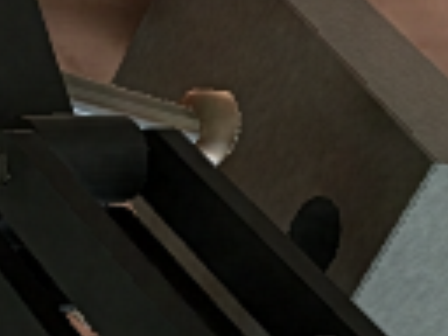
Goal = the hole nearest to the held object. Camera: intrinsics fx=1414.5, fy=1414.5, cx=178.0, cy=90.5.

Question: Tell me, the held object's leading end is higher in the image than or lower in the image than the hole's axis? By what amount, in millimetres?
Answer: Higher, 8.9 mm
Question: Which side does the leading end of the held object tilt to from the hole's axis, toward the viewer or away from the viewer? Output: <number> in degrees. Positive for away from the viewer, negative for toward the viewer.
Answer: 2
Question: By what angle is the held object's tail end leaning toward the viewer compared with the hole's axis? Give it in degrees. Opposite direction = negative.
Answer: 2
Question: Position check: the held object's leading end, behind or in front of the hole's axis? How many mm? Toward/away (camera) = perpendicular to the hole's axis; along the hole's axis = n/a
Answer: 0.0 mm
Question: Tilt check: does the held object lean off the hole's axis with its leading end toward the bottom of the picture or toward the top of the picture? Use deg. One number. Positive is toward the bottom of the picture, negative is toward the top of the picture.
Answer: -2
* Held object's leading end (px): [221, 132]
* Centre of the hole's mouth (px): [312, 239]
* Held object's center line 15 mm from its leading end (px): [110, 100]
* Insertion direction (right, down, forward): [0.83, 0.28, 0.48]
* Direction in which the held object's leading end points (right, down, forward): [0.83, 0.25, 0.51]
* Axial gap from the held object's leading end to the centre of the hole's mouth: 16.4 mm
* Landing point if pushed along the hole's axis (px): [333, 168]
